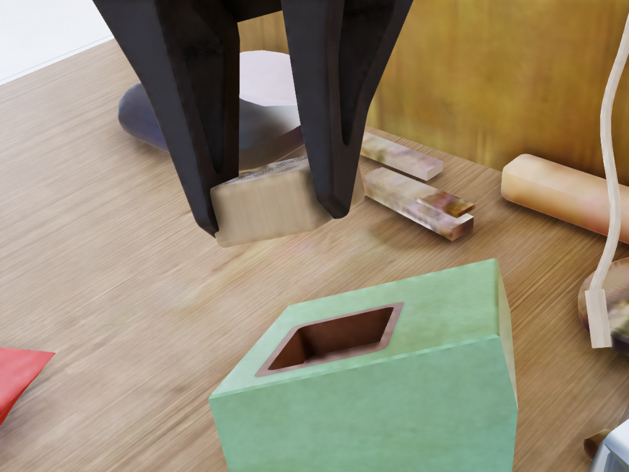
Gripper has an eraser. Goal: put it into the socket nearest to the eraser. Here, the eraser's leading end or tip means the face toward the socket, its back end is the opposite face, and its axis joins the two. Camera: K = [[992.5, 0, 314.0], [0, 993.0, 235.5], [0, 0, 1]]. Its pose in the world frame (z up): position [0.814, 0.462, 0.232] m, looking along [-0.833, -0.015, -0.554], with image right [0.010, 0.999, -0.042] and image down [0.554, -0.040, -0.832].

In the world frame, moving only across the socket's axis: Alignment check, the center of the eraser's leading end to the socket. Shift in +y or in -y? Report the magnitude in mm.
1.7 mm +y
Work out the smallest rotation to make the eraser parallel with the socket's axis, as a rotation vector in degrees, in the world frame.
[1, -2, 0]
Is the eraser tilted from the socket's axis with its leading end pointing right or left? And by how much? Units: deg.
1.1° left
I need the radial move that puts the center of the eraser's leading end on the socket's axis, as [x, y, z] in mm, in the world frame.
[-0.2, 1.7, 0.3]
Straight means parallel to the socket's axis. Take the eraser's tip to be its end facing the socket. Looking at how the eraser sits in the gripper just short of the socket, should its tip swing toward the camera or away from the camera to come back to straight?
Its tip should swing 2.0° toward the camera.
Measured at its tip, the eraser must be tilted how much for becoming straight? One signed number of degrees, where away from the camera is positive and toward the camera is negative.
-2.0°
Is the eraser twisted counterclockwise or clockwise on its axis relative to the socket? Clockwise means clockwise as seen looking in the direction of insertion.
Clockwise
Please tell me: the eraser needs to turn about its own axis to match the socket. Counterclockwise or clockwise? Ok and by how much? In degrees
10.5° counterclockwise
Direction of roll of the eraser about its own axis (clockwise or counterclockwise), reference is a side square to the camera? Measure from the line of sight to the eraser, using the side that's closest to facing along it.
Clockwise
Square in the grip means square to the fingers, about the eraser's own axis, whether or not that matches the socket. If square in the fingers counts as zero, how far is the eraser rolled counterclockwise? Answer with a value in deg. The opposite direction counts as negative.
-7.6
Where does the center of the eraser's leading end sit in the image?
(296, 223)
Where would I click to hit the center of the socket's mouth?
(334, 336)
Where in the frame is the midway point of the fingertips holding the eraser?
(274, 223)
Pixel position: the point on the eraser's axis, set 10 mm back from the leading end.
(286, 181)
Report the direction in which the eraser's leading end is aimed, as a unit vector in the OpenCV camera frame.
[0.24, 0.96, 0.15]
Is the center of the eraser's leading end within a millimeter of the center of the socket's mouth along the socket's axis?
No
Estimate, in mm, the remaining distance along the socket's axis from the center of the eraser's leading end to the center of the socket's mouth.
28.5 mm
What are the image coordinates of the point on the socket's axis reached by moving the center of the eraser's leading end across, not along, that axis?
(303, 221)
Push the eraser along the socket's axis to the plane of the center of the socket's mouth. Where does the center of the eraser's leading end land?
(327, 338)
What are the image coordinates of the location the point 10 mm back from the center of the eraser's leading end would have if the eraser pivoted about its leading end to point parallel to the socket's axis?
(285, 182)
